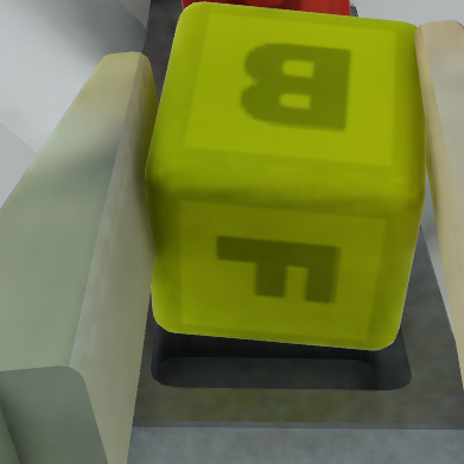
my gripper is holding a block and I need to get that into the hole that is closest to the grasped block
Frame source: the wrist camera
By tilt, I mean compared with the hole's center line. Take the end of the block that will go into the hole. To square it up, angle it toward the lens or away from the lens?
Toward the lens
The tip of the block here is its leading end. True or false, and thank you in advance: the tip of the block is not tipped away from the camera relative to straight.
False
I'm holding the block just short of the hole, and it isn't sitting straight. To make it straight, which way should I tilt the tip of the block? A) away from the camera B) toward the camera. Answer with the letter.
B
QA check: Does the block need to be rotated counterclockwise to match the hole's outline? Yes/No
Yes
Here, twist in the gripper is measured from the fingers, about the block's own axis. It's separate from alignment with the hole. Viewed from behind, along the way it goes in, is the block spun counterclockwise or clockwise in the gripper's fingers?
clockwise
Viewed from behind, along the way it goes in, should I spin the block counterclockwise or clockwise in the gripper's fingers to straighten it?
counterclockwise
